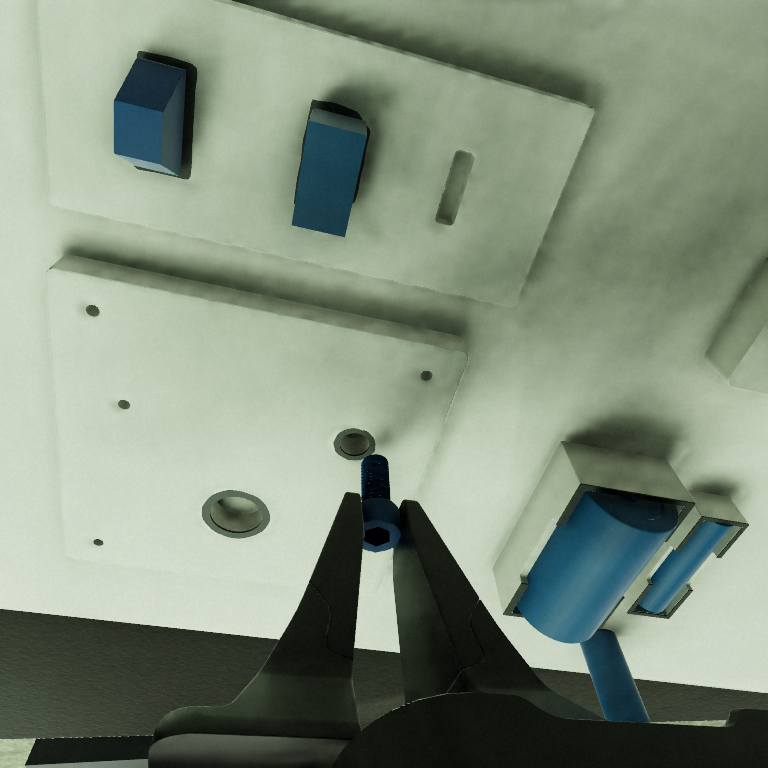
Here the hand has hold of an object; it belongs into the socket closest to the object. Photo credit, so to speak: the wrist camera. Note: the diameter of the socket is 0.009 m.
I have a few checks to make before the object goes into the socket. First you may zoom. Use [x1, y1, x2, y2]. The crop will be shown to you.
[280, 410, 440, 570]
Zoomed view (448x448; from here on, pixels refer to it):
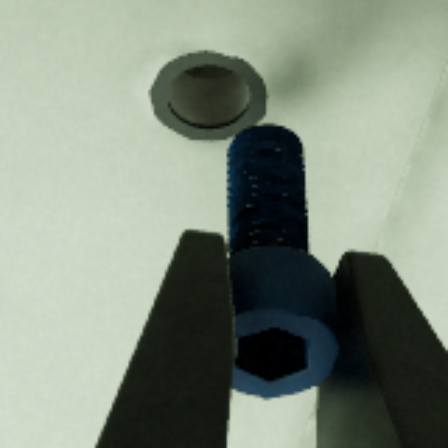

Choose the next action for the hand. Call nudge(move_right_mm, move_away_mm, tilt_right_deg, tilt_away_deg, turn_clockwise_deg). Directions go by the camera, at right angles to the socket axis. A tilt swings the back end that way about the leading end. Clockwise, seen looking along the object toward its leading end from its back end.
nudge(-6.0, -1.8, 0, -1, 0)

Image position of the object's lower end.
(265, 148)

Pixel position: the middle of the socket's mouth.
(208, 97)

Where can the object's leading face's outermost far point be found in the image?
(265, 177)

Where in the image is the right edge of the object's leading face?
(304, 148)

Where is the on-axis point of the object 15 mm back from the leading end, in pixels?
(268, 251)

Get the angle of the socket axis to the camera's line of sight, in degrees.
40

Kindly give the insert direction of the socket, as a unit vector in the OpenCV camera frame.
[-0.04, -0.56, 0.83]

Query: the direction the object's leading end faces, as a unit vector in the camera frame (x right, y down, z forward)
[-0.04, -0.57, 0.82]

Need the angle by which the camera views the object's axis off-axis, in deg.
42

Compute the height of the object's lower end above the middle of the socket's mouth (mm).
7

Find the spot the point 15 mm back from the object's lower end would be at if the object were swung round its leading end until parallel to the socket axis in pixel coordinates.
(269, 250)

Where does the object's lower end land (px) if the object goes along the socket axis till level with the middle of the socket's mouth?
(263, 109)
